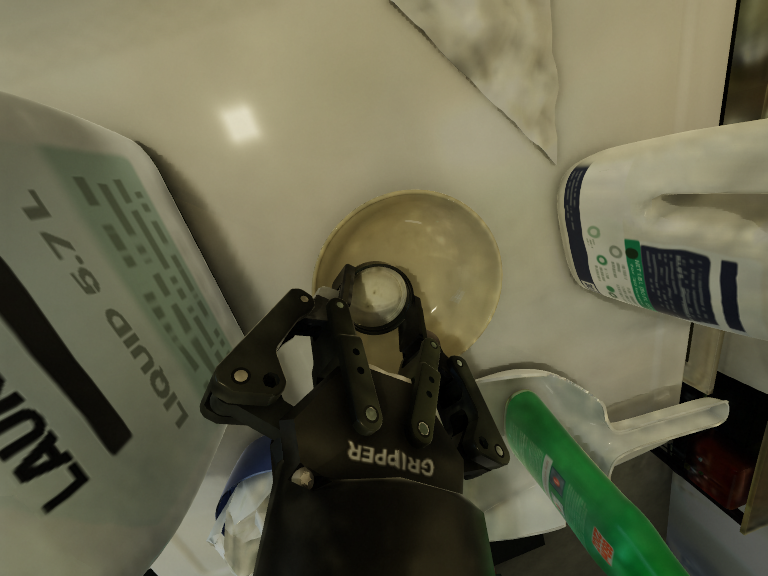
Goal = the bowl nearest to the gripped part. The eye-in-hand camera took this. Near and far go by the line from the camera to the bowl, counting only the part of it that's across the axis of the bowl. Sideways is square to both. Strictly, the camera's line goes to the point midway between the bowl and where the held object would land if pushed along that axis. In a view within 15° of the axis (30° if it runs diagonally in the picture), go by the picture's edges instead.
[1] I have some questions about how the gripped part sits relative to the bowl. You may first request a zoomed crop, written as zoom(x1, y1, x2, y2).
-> zoom(190, 70, 620, 500)
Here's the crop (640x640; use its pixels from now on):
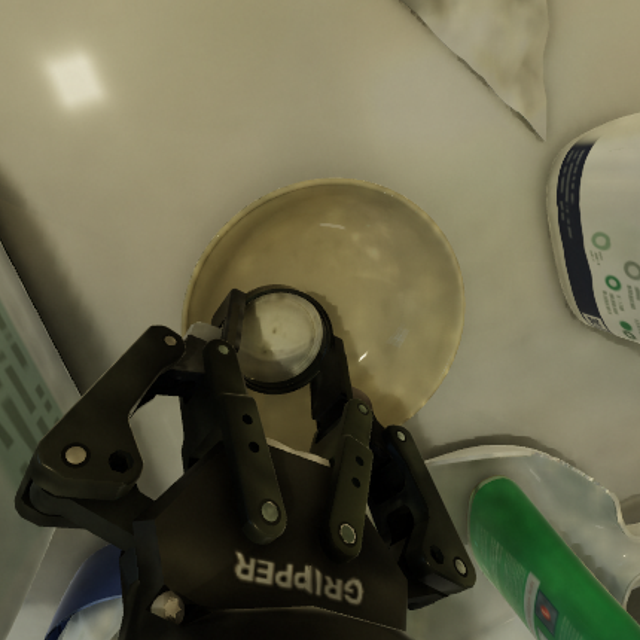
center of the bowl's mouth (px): (330, 331)
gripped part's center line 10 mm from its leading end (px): (278, 341)
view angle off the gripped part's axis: 20°
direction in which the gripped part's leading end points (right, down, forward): [-0.24, -0.26, 0.94]
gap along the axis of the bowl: 5.0 mm
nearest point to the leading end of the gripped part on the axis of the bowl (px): (333, 335)
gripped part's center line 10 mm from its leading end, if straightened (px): (277, 342)
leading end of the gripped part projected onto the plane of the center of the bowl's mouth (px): (272, 331)

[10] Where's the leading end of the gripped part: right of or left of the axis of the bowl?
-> left

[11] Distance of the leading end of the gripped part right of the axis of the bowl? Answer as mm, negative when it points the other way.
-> -24.4

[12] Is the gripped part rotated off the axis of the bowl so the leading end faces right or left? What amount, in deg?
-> left, 5°

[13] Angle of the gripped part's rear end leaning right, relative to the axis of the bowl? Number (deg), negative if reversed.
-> 5

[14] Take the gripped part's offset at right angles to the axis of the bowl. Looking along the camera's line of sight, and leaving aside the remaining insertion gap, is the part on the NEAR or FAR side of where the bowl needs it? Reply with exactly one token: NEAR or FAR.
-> NEAR

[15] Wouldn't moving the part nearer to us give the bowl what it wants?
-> No
